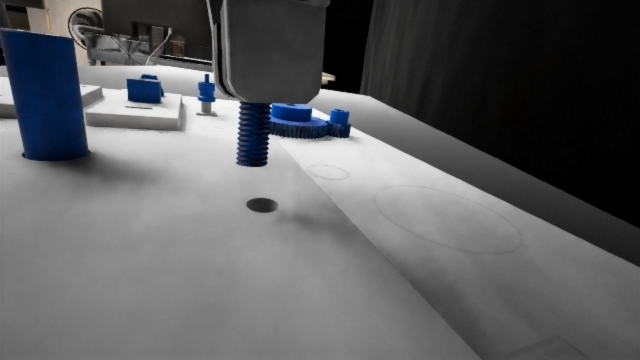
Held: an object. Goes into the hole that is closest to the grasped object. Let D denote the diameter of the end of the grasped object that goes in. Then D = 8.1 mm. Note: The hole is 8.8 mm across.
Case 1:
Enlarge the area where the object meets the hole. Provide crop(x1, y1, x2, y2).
crop(150, 70, 330, 250)
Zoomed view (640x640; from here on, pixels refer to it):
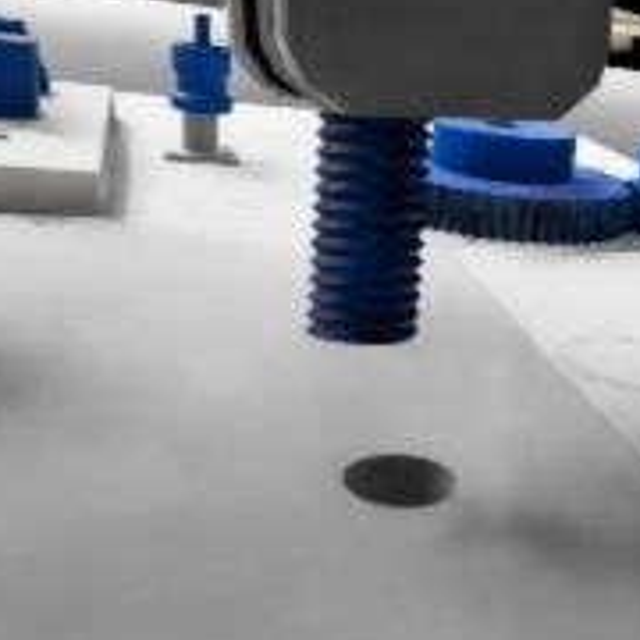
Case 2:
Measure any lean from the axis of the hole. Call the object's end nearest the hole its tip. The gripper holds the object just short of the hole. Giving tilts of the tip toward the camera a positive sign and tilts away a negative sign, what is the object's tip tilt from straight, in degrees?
+7.3°
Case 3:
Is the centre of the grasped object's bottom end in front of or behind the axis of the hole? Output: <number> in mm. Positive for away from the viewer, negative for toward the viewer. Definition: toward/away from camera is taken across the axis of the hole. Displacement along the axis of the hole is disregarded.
-0.5
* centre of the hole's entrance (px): (402, 478)
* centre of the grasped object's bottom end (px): (362, 333)
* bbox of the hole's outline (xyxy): [344, 454, 459, 505]
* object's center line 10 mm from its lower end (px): (370, 198)
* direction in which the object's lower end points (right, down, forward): [-0.12, 0.97, 0.23]
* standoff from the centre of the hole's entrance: 12.0 mm
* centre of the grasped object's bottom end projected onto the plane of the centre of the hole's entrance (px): (352, 478)
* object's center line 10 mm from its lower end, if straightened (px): (371, 200)
